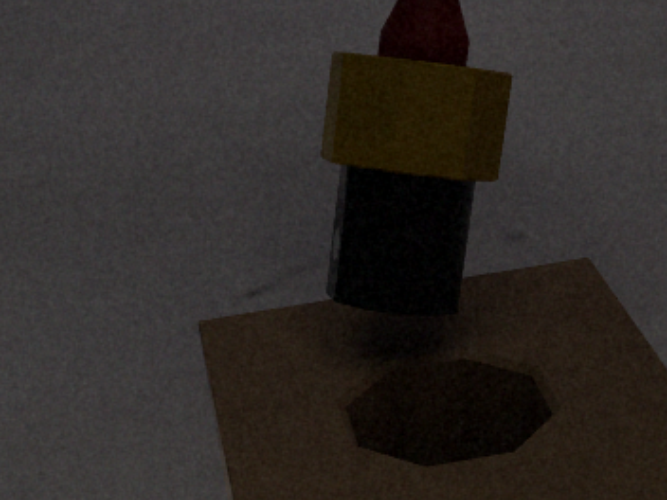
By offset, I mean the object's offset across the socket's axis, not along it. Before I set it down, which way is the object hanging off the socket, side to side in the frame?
Left

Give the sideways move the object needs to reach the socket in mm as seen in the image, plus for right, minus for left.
+6 mm

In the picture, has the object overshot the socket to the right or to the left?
It has overshot to the left.

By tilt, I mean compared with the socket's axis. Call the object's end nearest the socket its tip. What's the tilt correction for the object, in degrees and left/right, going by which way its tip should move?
12° right

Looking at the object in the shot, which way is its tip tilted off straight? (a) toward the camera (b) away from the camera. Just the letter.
a

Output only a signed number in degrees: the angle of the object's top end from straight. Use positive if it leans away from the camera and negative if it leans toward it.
19

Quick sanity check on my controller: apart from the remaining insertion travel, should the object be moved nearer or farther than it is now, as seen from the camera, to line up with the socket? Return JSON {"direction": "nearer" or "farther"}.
{"direction": "nearer"}

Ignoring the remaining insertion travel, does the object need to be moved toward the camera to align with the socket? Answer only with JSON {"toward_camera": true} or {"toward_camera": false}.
{"toward_camera": true}

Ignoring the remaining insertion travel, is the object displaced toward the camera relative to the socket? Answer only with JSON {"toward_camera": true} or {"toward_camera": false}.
{"toward_camera": false}
